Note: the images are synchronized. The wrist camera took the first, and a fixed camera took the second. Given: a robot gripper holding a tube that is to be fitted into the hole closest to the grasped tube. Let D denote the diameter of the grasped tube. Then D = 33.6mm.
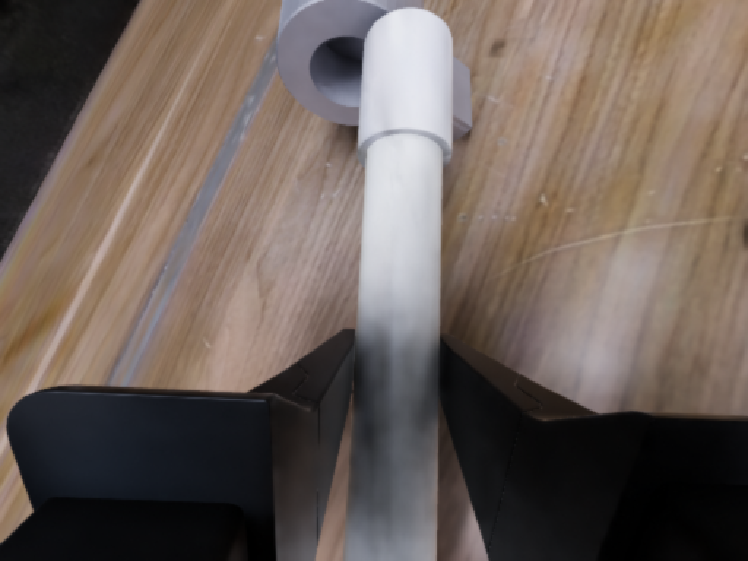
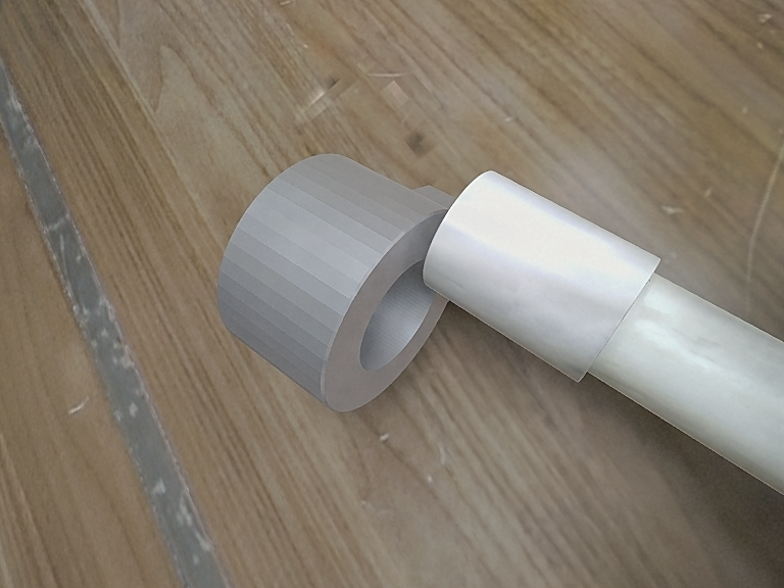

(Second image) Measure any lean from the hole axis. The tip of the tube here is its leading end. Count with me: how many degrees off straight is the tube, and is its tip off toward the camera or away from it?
3 degrees, toward the camera.

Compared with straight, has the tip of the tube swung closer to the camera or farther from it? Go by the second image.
closer

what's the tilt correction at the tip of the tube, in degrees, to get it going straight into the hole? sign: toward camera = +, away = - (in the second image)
-3°

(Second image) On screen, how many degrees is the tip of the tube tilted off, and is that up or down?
2°, up

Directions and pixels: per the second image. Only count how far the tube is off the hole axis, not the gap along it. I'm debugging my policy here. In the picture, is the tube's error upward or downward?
Upward

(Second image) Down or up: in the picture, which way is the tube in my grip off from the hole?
up

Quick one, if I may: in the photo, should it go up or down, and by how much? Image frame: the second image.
Down, 27.4 mm
